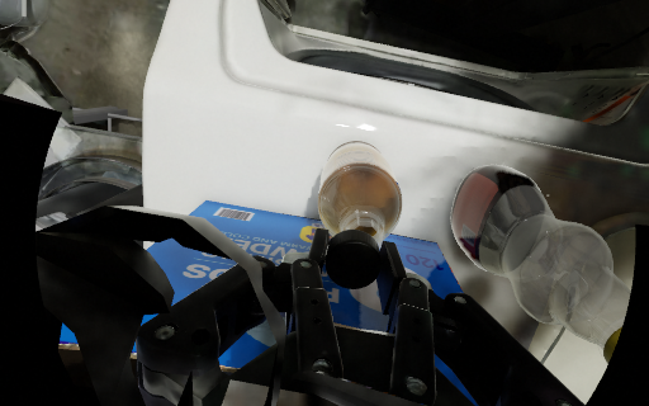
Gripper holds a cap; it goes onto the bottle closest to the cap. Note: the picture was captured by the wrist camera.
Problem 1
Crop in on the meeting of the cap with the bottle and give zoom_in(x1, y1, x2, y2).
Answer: zoom_in(280, 180, 410, 310)
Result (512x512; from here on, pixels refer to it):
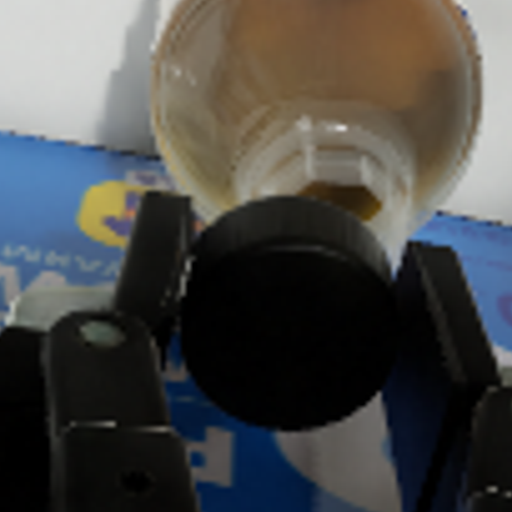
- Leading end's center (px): (286, 292)
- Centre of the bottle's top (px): (333, 242)
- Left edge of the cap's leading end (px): (178, 300)
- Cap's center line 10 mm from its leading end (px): (289, 328)
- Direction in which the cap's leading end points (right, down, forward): [0.04, -0.33, 0.94]
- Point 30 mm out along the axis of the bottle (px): (343, 338)
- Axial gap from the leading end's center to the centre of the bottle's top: 25.6 mm
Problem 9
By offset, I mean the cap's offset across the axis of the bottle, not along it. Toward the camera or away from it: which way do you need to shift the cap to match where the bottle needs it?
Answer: Away
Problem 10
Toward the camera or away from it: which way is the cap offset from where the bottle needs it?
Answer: Toward
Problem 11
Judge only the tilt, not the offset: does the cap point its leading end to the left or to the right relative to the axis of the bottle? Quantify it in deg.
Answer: 1 degree left
